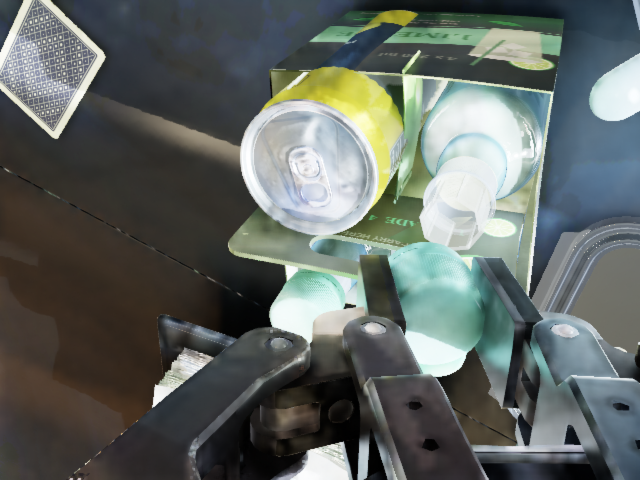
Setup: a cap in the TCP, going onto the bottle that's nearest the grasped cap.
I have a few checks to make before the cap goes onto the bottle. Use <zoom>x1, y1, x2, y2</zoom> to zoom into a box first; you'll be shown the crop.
<zoom>310, 90, 560, 340</zoom>
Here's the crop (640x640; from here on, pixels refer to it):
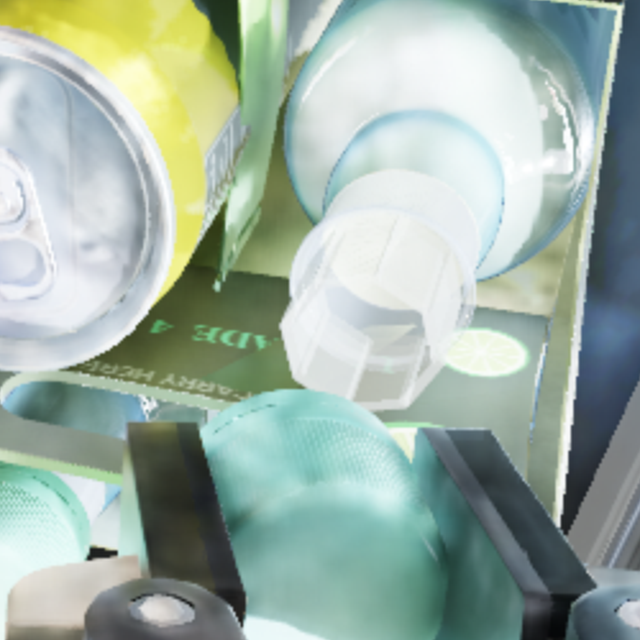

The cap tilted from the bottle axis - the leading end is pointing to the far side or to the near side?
far side

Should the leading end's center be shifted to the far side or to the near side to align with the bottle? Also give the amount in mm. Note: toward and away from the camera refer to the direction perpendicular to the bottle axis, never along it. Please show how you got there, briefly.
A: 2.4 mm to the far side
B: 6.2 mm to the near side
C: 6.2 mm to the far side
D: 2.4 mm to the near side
Leading end at [288, 493], bottle at [361, 344]
Gap along the axis ≈ 38.4 mm
Pushed straight on, it lands at [353, 324]
Its miss has a component of 16.6 px to the near side
Scale that way ≈ 6.93 px/mm
Offset = 16.6 / 6.93 = 2.4 mm
Final answer: A

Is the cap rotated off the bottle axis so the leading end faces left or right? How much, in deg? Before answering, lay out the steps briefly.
Leading end at [288, 493]
20 mm back along its center line: [320, 595]
If it were straight, that would be at [244, 607]
The difference has a component of 66.8 px right
At about 10.6 px/mm, that's 66.8 / 10.6 = 6.3 mm
Its rear end leans asin(6.3 / 20) = 18° that way, so its leading end points left
Final answer: 18° left

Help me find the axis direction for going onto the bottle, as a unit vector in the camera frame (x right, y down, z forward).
[0.34, -0.50, 0.80]

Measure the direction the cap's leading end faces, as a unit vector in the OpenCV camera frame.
[-0.01, -0.42, 0.91]

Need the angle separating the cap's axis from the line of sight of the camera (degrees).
30

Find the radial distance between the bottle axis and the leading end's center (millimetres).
2.9

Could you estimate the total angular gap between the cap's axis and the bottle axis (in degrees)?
22
